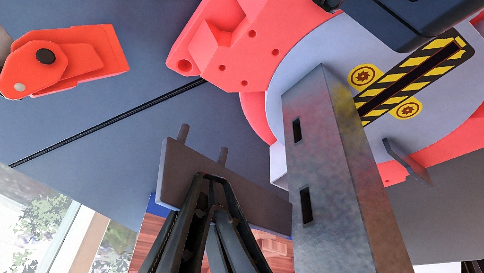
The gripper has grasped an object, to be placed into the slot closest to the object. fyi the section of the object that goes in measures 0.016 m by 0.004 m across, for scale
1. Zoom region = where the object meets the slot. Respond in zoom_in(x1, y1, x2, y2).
zoom_in(190, 93, 370, 273)
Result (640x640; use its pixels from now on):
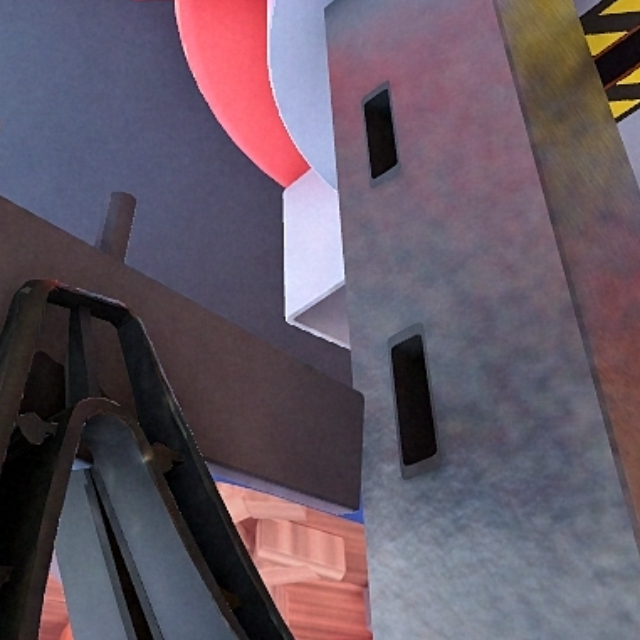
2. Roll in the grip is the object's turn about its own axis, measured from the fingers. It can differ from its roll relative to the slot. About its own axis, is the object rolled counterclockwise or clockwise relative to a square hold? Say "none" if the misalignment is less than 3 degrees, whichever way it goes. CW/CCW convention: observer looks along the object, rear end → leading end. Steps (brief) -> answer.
Across its leading end, its midline runs from (350, 516) to (355, 396)
Square in the fingers, that would run from (358, 514) to (347, 398)
So it's rolled about 10° clockwise
So: clockwise
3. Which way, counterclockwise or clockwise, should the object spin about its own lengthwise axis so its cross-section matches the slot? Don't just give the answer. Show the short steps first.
Across its leading end, its midline runs from (350, 516) to (355, 396)
Matched to the slot, that would run from (358, 514) to (347, 398)
So it's rolled about 9° clockwise
So: counterclockwise
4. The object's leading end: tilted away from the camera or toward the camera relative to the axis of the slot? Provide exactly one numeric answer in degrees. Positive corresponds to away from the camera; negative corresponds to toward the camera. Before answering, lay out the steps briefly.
If it were straight, the object would be seen about 47° from end-on
It's seen about 44° from end-on
Its rear end leans 47 - 44 = 3° toward the camera, so its leading end points away from the camera
So: 3
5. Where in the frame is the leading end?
(352, 454)
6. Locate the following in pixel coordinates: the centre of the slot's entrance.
(412, 397)
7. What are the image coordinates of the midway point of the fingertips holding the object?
(57, 311)
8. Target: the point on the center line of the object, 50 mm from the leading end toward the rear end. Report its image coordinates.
(29, 300)
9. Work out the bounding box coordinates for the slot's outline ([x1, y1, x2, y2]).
[390, 331, 437, 467]
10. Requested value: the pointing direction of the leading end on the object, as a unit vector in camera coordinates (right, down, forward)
[0.74, 0.46, 0.49]
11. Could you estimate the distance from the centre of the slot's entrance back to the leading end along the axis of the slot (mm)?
6.0 mm
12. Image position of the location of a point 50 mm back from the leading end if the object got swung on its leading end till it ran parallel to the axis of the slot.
(17, 300)
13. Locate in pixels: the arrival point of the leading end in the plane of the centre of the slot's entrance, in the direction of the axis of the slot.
(385, 469)
